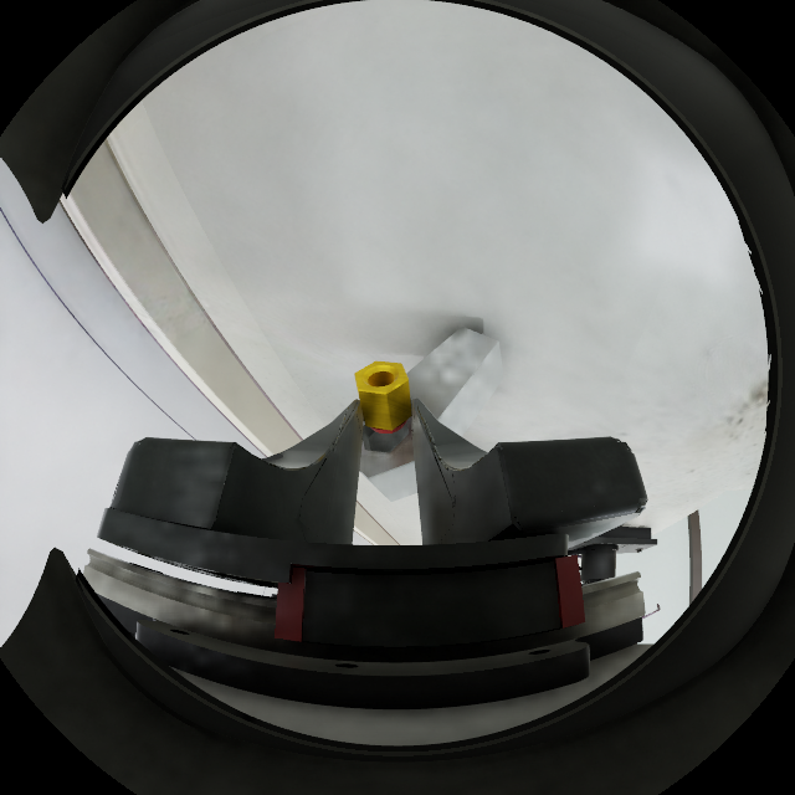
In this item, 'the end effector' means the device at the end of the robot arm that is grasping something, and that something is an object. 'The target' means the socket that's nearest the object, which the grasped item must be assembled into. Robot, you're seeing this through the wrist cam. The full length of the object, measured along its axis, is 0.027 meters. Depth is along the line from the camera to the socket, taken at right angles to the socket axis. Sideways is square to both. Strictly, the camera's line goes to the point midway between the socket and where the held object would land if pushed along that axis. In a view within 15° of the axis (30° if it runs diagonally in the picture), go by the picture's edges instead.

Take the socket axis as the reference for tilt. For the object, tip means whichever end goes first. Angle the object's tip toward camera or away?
away

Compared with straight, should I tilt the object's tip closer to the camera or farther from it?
Farther from the camera.
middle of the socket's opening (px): [384, 430]
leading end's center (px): [387, 420]
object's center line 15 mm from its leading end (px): [383, 396]
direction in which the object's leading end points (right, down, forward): [0.09, 0.76, 0.64]
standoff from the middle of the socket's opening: 6.8 mm
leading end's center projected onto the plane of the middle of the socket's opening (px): [392, 427]
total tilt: 17.2°
